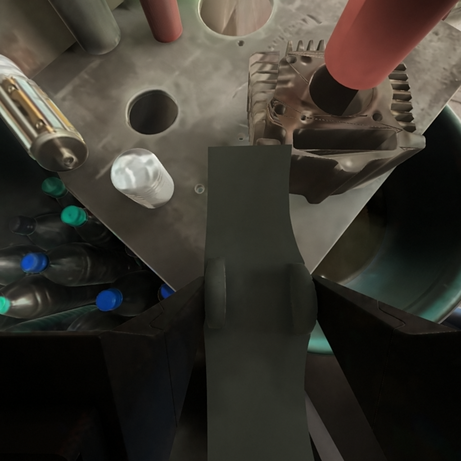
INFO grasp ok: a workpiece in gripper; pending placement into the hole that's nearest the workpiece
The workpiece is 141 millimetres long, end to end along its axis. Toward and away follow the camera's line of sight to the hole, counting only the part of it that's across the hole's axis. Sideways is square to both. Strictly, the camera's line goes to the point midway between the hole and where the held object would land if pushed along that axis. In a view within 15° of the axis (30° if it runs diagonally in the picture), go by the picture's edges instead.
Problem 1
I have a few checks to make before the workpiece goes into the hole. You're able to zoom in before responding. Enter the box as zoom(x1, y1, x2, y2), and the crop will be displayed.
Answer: zoom(230, 0, 420, 190)
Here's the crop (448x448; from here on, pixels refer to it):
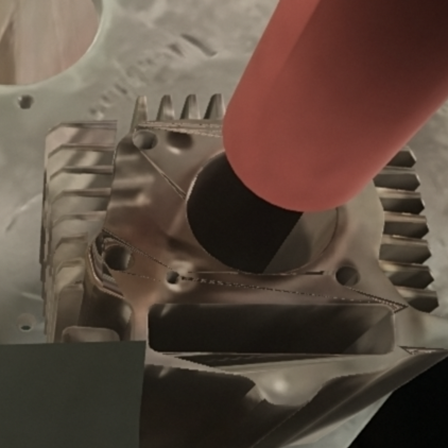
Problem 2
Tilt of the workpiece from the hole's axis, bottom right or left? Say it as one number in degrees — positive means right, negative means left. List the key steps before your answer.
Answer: Bottom at [300, 138]
20 mm back along its center line: [353, 62]
If it were straight, that would be at [346, 57]
The difference has a component of 8.5 px right
At about 4.12 px/mm, that's 8.5 / 4.12 = 2.1 mm
Its top leans asin(2.1 / 20) = 6° that way, so its bottom points left
Final answer: -6
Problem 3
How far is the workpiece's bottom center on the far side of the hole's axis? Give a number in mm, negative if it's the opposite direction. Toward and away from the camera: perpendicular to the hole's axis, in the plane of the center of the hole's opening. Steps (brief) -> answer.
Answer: Bottom at [300, 138], hole at [261, 207]
Gap along the axis ≈ 18.1 mm
Pushed straight in, it lands at [268, 194]
Its miss has a component of 15.3 px away from the camera
Scale that way ≈ 2.68 px/mm
Offset = 15.3 / 2.68 = 5.7 mm
Final answer: 5.7
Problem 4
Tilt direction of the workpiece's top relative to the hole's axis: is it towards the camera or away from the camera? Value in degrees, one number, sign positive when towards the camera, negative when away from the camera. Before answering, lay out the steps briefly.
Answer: If it were straight, the workpiece would be seen about 54° from end-on
It's seen about 53° from end-on
Its top leans 54 - 53 = 1° towards the camera, so its bottom points away from the camera
Final answer: 1
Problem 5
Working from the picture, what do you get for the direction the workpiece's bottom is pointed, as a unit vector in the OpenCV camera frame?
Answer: [-0.05, 0.12, 0.99]
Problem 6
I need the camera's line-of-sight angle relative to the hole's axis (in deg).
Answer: 49°
